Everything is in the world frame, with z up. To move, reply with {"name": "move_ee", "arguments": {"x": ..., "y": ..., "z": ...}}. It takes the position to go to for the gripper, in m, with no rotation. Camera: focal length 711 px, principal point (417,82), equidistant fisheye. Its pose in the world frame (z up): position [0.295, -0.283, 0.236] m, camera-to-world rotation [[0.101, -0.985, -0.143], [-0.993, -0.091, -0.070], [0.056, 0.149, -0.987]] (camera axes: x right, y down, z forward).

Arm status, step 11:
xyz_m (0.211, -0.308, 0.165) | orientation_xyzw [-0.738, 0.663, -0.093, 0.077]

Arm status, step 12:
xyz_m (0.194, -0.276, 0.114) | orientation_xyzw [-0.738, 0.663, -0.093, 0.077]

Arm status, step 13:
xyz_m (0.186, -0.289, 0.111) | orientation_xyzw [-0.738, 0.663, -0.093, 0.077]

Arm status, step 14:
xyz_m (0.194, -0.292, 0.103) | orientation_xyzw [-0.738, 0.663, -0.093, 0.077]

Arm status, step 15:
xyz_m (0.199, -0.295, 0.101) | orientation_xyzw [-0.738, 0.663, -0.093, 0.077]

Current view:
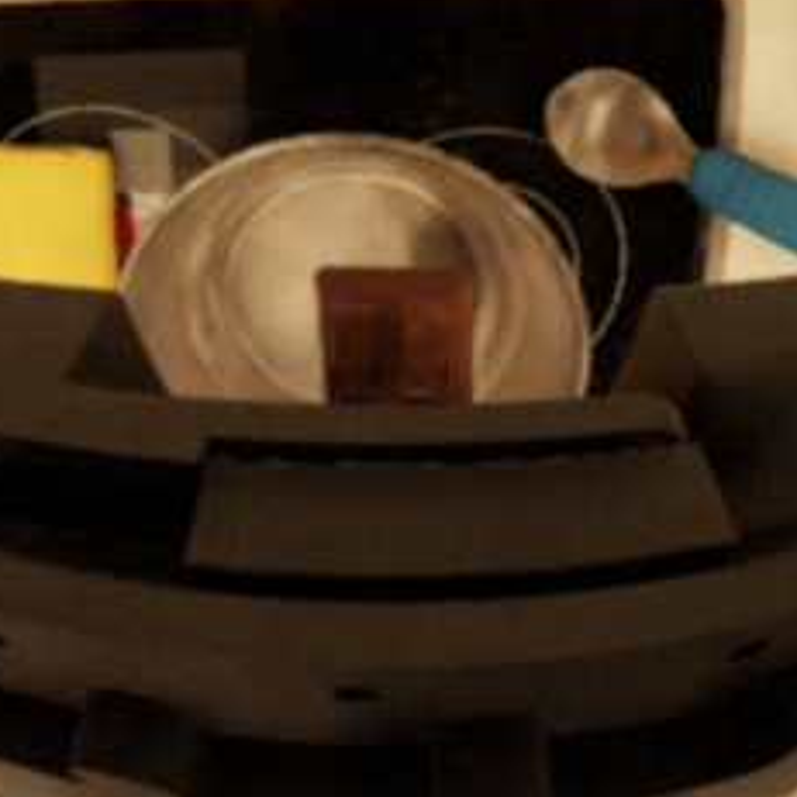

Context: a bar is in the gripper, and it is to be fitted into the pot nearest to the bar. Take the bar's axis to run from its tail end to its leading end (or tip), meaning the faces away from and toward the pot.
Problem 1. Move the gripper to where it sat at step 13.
{"name": "move_ee", "arguments": {"x": 0.186, "y": -0.289, "z": 0.111}}
